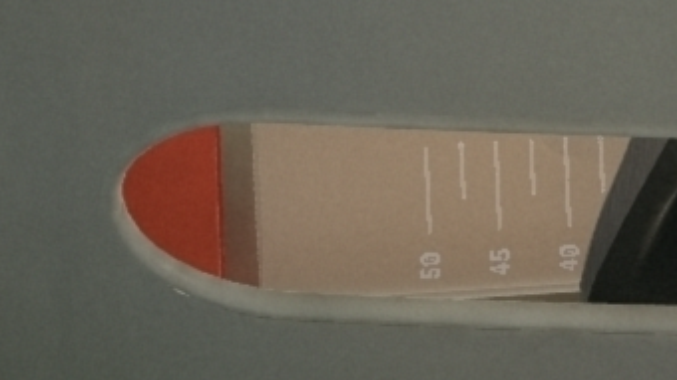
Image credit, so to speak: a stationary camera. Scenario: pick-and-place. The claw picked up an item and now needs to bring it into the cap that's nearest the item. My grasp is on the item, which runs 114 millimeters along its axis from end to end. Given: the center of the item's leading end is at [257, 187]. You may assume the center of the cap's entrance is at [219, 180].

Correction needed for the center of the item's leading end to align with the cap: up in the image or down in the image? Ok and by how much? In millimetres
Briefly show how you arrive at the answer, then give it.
Leading end at [257, 187], cap at [219, 180]
Gap along the axis ≈ 4.6 mm
Pushed straight in, it lands at [219, 189]
Its miss has a component of 8.3 px down in the image
Scale that way ≈ 8.22 px/mm
Offset = 8.3 / 8.22 = 1.0 mm
Answer: 1.0 mm up

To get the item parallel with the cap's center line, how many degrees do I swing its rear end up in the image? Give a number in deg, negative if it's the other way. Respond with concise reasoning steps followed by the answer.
Leading end at [257, 187]
30 mm back along its center line: [504, 175]
If it were straight, that would be at [504, 178]
The difference has a component of 3.3 px up in the image
At about 8.16 px/mm, that's 3.3 / 8.16 = 0.4 mm
Its rear end leans asin(0.4 / 30) = 1° that way, so its leading end points down in the image
Answer: -1

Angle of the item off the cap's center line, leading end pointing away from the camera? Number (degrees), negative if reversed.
1

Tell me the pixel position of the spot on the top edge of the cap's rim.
[215, 49]

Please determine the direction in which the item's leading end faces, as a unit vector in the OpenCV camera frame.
[-0.99, 0.05, -0.10]
